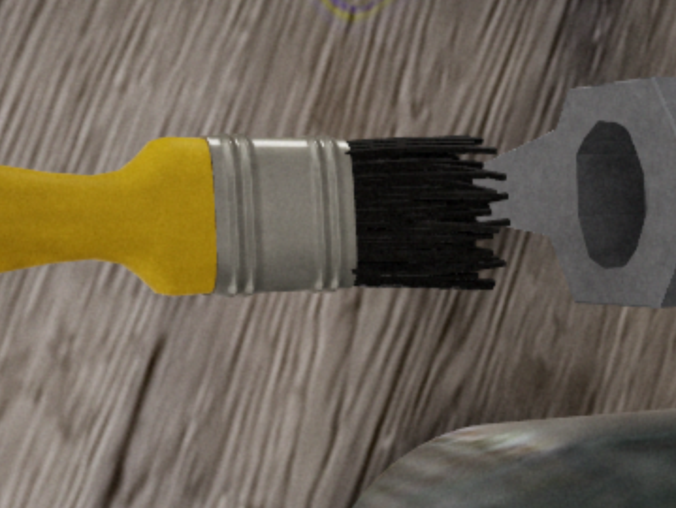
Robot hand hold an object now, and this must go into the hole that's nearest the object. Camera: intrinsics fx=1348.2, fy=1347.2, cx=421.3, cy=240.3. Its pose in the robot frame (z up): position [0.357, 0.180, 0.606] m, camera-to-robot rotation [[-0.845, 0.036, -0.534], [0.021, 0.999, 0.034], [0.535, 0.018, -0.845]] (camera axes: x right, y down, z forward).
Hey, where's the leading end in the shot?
(485, 211)
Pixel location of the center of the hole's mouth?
(610, 194)
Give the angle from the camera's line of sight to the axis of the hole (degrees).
49.7°
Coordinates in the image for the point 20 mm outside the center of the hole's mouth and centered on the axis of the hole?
(529, 196)
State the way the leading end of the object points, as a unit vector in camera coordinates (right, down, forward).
[0.83, -0.02, 0.56]
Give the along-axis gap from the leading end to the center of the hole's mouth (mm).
30.2 mm
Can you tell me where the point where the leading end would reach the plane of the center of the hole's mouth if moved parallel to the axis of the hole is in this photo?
(609, 208)
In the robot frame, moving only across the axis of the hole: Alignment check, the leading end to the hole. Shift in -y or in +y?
-y
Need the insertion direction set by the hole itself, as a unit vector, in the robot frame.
[-1.00, 0.00, 0.00]
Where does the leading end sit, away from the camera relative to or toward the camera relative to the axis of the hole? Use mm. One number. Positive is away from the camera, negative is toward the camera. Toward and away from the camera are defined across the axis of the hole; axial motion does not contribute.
0.4
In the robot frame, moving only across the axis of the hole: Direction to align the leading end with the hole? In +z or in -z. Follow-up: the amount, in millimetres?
+z, 0.3 mm
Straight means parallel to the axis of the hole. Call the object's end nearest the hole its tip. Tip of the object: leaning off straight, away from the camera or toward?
Away
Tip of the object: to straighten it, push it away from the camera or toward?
Toward
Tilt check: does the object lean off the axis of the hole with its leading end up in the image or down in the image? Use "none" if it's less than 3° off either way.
none
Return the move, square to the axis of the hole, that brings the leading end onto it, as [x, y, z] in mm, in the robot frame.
[0.0, -2.7, 0.3]
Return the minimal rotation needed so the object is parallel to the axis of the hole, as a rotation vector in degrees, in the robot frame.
[0, 2, 1]
